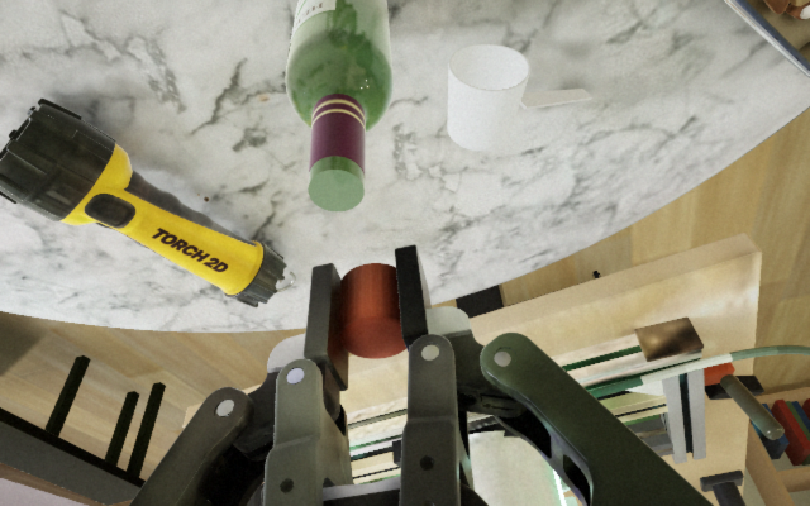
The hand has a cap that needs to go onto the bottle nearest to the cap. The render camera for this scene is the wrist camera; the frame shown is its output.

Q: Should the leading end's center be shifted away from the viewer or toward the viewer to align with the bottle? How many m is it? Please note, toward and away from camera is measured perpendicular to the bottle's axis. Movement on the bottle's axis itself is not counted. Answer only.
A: toward, 0.0126 m

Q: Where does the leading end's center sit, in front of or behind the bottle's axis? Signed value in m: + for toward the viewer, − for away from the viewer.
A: -0.0126

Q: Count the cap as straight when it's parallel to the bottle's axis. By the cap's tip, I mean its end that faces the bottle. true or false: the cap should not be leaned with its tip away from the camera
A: true

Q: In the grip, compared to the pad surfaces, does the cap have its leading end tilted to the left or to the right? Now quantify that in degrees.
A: 0 degrees

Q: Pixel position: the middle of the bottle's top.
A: [336, 191]

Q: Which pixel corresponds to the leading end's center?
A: [374, 286]

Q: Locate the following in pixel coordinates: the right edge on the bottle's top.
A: [364, 192]

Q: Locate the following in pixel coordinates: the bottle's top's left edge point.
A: [307, 191]

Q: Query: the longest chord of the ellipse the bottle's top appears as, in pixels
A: 56 px

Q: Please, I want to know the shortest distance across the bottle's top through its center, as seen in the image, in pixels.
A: 43 px

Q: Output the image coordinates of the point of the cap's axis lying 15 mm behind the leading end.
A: [376, 321]

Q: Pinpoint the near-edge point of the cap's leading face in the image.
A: [375, 262]

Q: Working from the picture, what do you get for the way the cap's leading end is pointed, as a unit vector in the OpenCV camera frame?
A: [-0.07, -0.70, 0.71]

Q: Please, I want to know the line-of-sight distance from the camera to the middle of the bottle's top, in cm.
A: 18.5 cm

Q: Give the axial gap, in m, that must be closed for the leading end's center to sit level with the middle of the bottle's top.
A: 0.0345 m

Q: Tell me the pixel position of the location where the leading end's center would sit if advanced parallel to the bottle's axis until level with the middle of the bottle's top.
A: [372, 216]

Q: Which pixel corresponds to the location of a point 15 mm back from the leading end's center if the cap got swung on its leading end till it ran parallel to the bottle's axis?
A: [376, 323]
